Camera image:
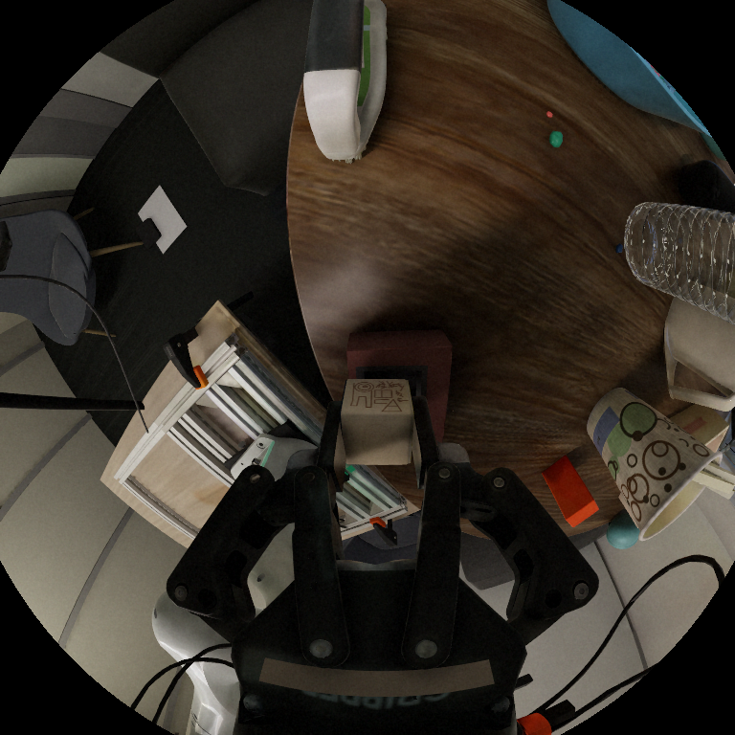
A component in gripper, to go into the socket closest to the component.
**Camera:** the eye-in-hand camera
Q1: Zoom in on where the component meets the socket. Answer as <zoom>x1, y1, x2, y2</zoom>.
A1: <zoom>270, 290, 450, 470</zoom>
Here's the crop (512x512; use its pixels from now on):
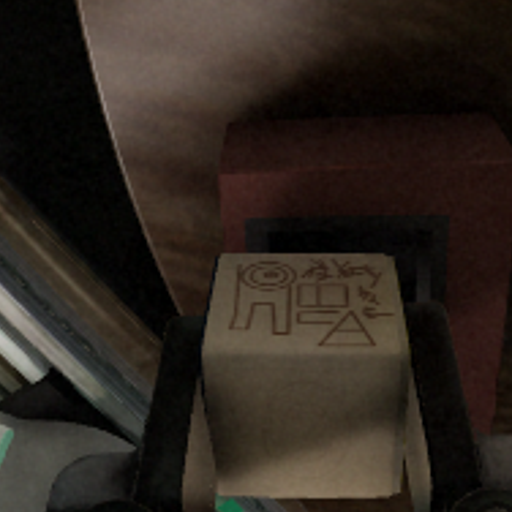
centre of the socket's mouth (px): (348, 301)
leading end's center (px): (306, 322)
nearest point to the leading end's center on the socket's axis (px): (351, 330)

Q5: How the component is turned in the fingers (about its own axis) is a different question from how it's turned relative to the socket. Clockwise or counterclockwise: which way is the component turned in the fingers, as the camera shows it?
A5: clockwise

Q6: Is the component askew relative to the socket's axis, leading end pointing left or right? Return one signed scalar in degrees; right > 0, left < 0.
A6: 0

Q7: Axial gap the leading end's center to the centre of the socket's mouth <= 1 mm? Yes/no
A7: no
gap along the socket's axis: 10.0 mm
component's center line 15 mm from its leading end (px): (306, 371)

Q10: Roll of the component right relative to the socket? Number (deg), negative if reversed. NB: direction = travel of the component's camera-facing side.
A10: 1

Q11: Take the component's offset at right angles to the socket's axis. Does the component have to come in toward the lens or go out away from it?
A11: out

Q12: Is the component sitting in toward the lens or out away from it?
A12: in
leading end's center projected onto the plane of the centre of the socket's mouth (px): (305, 293)
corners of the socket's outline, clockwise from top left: (261, 233), (432, 226), (425, 363), (272, 369)

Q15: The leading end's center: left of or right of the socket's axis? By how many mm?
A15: 8.2 mm left
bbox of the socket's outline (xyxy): [261, 226, 432, 369]
